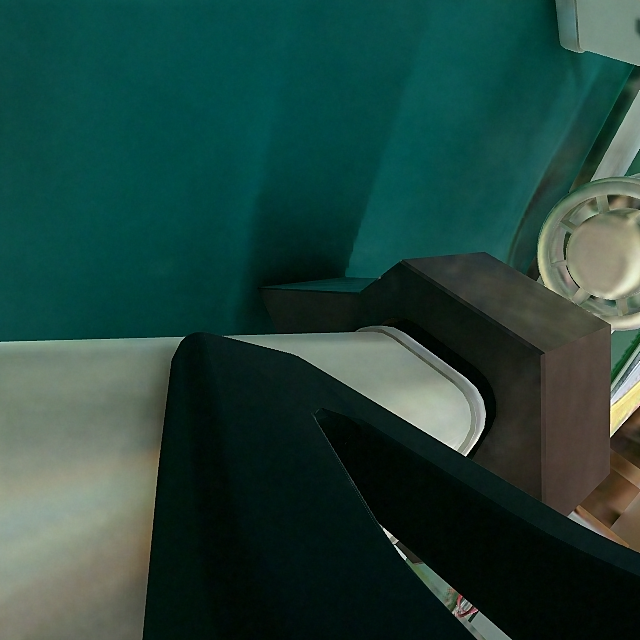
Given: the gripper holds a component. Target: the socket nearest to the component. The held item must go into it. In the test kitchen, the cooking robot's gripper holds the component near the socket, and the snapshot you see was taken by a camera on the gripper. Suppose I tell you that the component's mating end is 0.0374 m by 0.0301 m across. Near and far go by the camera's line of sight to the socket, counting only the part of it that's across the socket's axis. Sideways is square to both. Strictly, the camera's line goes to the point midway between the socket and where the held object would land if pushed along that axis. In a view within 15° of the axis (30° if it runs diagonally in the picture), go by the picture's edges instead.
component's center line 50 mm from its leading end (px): (216, 502)
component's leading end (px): (385, 430)
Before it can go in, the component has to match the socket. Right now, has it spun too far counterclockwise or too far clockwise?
clockwise
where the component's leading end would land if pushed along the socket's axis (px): (407, 420)
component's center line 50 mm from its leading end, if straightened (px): (155, 534)
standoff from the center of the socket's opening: 7.4 mm
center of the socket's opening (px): (406, 418)
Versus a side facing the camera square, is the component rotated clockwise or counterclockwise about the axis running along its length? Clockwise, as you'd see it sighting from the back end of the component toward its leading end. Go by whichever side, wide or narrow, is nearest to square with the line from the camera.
counterclockwise
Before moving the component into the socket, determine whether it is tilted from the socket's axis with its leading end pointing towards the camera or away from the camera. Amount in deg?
away, 17 degrees
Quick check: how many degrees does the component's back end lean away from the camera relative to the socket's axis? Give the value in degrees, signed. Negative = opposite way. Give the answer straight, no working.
-17
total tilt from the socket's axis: 17 degrees
